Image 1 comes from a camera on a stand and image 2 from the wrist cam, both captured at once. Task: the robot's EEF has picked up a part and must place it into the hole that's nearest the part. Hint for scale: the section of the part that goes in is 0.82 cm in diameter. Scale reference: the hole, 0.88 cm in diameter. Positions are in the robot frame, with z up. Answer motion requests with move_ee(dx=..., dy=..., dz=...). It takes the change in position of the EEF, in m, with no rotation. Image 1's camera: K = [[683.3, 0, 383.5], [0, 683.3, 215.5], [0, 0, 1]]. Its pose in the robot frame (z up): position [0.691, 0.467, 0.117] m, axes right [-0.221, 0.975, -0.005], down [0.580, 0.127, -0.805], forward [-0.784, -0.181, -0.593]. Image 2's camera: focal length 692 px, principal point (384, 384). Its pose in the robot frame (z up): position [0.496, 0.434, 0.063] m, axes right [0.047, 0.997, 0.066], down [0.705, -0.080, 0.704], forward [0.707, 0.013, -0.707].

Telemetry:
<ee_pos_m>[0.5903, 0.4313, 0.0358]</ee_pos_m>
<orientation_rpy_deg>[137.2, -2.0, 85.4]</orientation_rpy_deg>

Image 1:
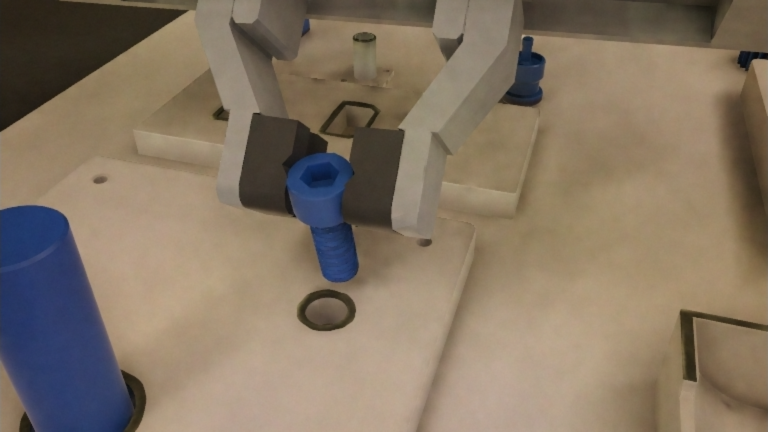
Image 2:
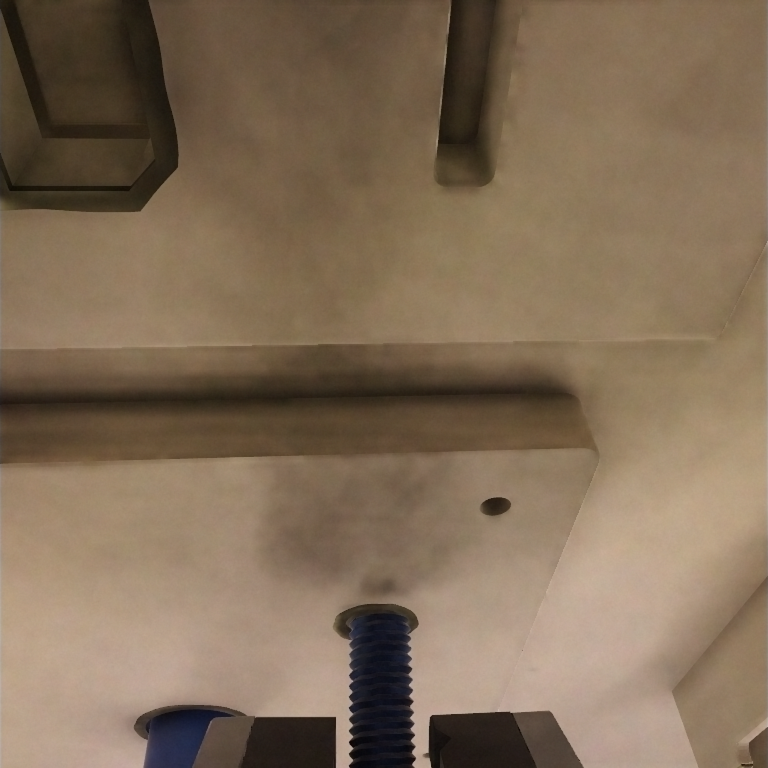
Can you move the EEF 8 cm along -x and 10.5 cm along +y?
move_ee(dx=-0.0800, dy=0.1050, dz=0.0000)

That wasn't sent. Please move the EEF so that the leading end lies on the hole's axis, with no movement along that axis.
move_ee(dx=0.0087, dy=-0.0008, dz=0.0000)
